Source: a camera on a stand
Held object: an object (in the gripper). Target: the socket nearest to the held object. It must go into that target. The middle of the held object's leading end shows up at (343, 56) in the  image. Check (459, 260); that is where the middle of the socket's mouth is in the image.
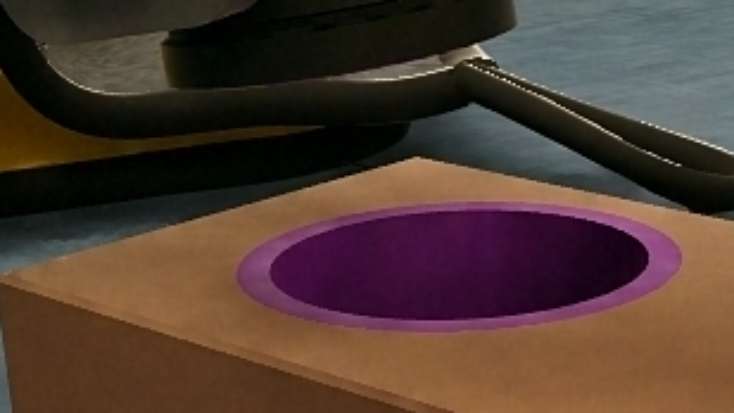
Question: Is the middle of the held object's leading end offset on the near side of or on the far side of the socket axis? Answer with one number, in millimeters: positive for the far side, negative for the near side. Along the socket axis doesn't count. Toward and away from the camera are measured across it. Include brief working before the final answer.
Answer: Bottom at (343, 56), socket at (459, 260)
Gap along the axis ≈ 16.1 mm
Pushed straight in, it lands at (355, 247)
Its miss has a component of 18.3 px to the far side
Scale that way ≈ 3.4 px/mm
Offset = 18.3 / 3.4 = 5.4 mm
Answer: 5.4

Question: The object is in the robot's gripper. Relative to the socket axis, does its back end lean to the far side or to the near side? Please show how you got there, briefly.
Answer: If it were straight, the object would be seen about 79° from end-on
It's seen about 84° from end-on
Its back end leans 84 - 79 = 5° to the far side, so its bottom points to the near side
Answer: far side

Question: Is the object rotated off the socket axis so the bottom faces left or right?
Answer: right
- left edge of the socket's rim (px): (269, 269)
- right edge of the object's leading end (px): (518, 27)
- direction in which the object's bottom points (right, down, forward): [0.16, 0.93, 0.32]
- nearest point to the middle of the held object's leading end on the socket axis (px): (450, 64)
